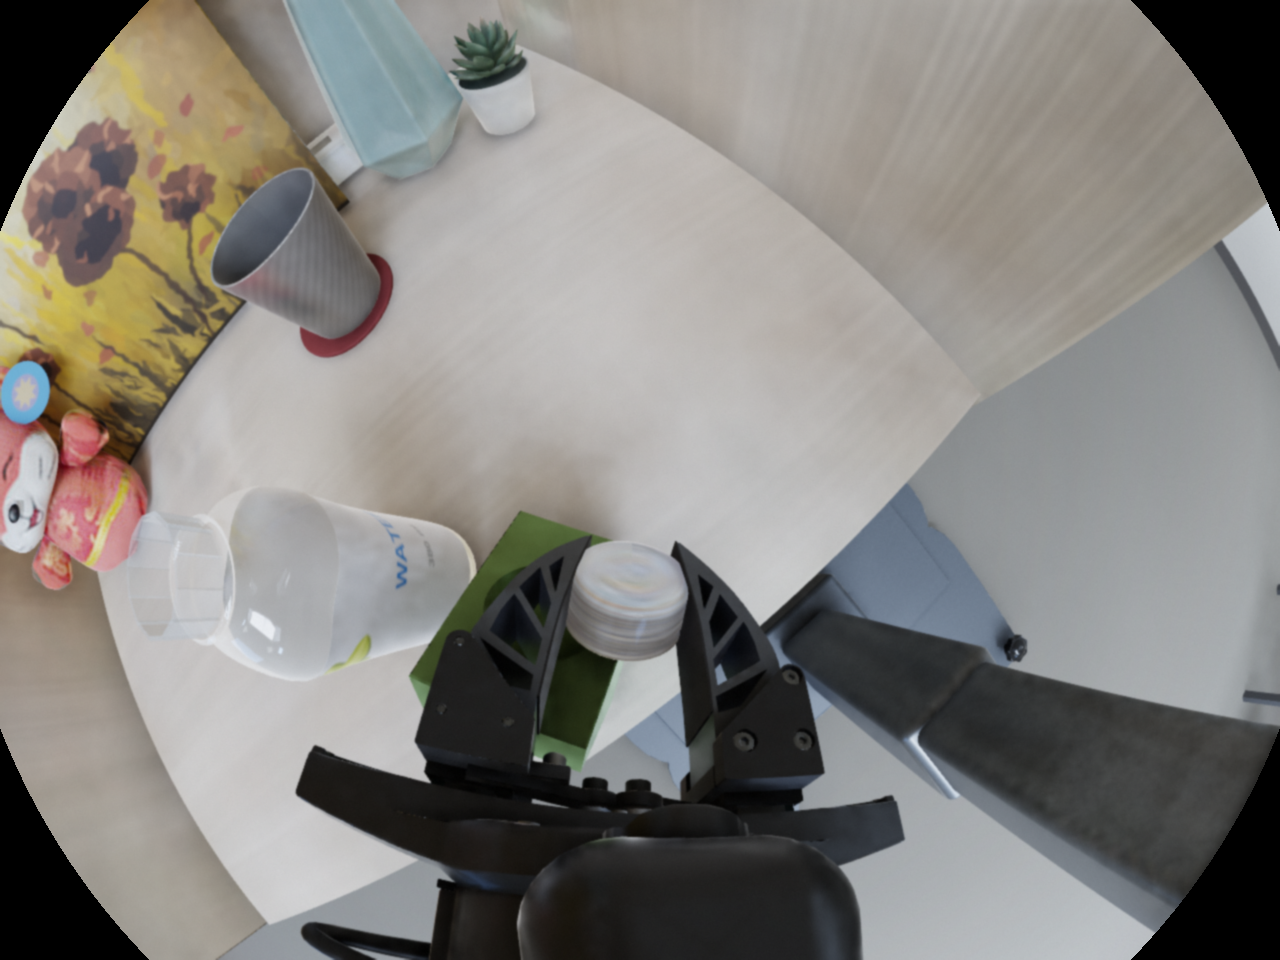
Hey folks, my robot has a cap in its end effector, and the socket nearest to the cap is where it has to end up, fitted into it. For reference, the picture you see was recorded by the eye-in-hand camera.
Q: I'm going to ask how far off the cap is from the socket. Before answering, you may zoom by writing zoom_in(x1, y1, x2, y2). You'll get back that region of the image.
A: zoom_in(370, 460, 770, 860)
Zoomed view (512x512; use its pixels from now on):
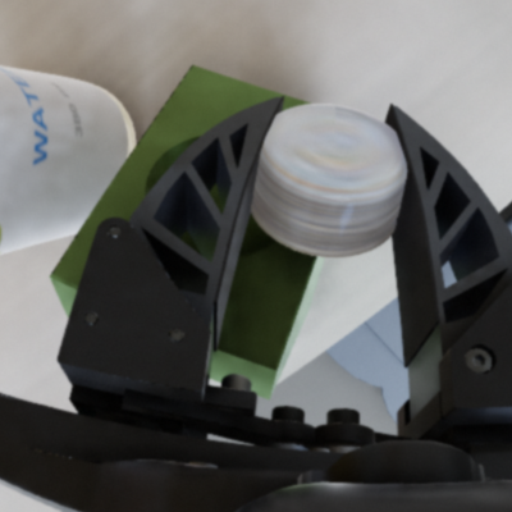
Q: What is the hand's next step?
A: Swing the cap's rear end 12.1° toward the viewer, pivoting on its leading end. Move the cap 28.7 mm to the left and 6.9 mm away from the viewer. Then guide it straight in.
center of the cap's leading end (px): (323, 203)
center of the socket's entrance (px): (221, 191)
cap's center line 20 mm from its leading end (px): (335, 145)
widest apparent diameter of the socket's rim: 153 px
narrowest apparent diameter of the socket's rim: 122 px
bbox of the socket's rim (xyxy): [145, 134, 297, 257]
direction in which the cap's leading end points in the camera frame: [-0.17, 0.90, 0.41]
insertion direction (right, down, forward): [-0.17, 0.79, 0.59]
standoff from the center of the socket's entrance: 10.9 mm
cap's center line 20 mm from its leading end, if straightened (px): (335, 156)
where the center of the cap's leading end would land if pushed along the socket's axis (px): (318, 225)
